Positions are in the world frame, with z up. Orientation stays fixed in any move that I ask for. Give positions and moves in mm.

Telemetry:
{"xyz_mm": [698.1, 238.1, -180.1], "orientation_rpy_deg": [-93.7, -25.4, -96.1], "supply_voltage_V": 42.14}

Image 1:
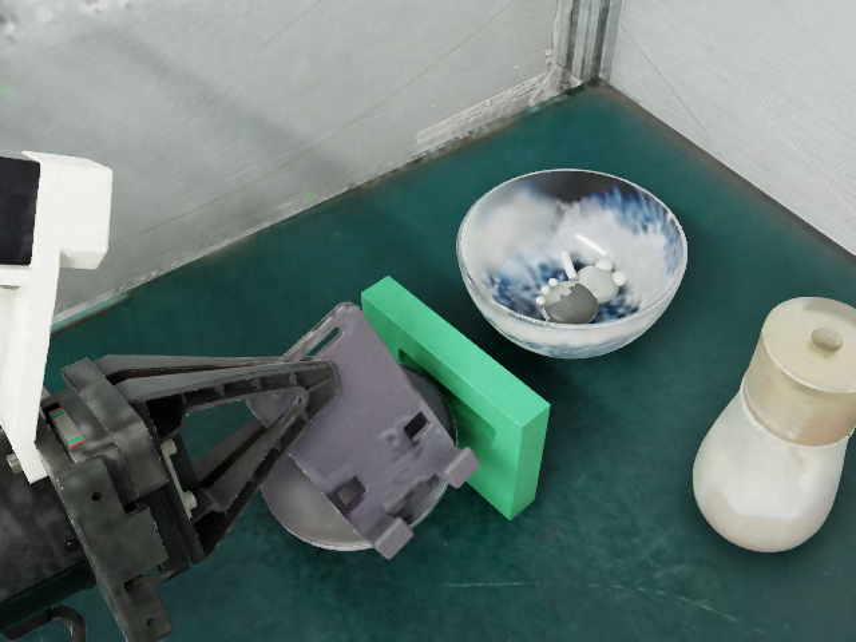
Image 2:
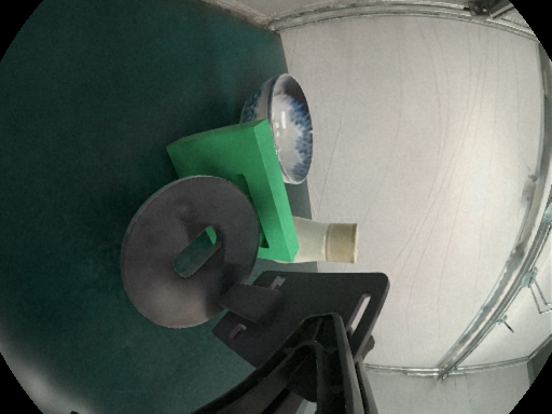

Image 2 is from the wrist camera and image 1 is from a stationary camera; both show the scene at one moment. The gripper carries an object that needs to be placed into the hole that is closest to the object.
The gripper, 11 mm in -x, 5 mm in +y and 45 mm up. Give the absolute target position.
[687.1, 243.1, -135.1]
